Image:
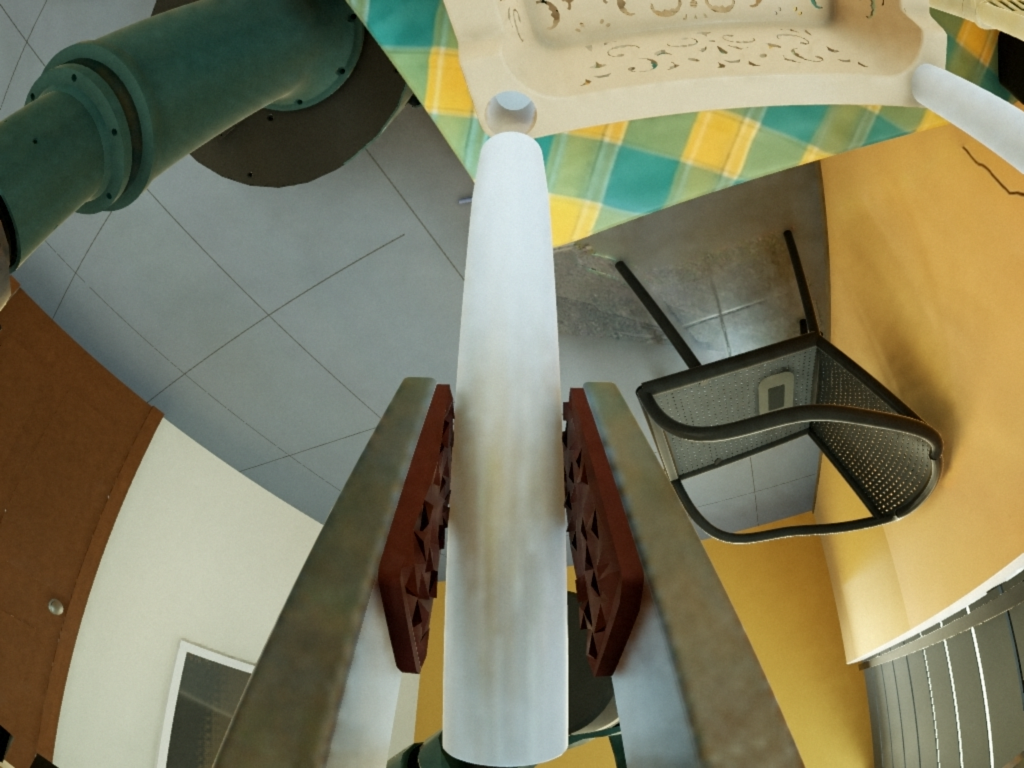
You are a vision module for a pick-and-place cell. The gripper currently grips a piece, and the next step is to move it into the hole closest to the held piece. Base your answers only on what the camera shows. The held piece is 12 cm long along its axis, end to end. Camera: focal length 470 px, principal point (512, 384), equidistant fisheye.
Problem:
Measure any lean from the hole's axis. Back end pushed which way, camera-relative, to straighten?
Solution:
Toward the camera.
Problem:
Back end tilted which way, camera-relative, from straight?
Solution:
Away from the camera.
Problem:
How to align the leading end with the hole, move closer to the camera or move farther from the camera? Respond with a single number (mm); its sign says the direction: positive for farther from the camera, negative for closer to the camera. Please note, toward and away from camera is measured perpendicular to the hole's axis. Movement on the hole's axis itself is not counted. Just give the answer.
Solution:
-0.2
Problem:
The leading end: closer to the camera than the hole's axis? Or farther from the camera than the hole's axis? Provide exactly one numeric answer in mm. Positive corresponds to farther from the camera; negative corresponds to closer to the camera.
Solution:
0.2
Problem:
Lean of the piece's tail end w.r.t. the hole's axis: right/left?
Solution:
Right
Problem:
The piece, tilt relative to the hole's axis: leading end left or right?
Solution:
Left
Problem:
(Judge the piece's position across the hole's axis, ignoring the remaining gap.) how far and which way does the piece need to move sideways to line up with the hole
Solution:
1.7 mm left
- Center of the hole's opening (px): (510, 115)
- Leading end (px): (511, 155)
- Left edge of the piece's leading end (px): (480, 153)
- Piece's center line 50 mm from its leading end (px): (508, 324)
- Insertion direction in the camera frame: [0.04, -0.75, 0.66]
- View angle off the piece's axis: 37°
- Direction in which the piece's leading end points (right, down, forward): [0.01, -0.90, 0.43]
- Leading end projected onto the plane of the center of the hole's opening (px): (515, 116)
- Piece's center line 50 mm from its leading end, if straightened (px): (498, 269)
